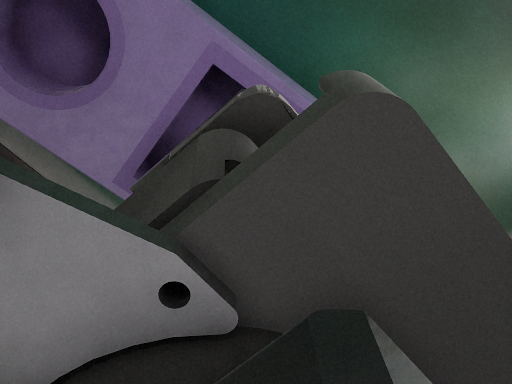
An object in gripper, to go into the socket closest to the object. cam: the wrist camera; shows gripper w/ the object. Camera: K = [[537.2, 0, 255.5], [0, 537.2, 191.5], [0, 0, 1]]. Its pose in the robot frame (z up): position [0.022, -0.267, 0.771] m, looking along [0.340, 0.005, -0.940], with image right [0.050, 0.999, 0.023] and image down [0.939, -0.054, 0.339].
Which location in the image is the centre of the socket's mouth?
(217, 155)
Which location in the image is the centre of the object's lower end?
(225, 180)
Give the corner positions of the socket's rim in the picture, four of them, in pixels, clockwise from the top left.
(213, 63), (304, 132), (221, 236), (132, 176)
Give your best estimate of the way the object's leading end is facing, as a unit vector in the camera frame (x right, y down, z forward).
[-0.04, -0.37, 0.93]
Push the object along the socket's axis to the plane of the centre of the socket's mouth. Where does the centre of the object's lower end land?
(227, 163)
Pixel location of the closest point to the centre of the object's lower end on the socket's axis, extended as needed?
(215, 171)
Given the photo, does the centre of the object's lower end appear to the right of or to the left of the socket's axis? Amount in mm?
4.1 mm right
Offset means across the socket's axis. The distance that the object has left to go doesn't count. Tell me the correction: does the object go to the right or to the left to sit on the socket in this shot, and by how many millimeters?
To the left, 4.1 millimeters
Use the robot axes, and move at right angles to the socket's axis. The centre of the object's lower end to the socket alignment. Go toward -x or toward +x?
-x
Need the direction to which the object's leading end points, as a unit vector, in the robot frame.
[-0.03, -0.02, -1.00]
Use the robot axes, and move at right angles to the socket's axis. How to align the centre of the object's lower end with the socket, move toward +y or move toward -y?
-y
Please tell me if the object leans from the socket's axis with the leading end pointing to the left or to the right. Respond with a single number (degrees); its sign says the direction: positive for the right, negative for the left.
-1
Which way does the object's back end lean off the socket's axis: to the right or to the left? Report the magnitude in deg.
1° right
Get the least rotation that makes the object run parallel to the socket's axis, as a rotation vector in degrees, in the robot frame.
[1, -2, 0]
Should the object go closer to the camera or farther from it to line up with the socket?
Closer
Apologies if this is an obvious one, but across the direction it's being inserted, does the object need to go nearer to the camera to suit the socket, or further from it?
nearer
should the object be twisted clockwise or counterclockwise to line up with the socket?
counterclockwise
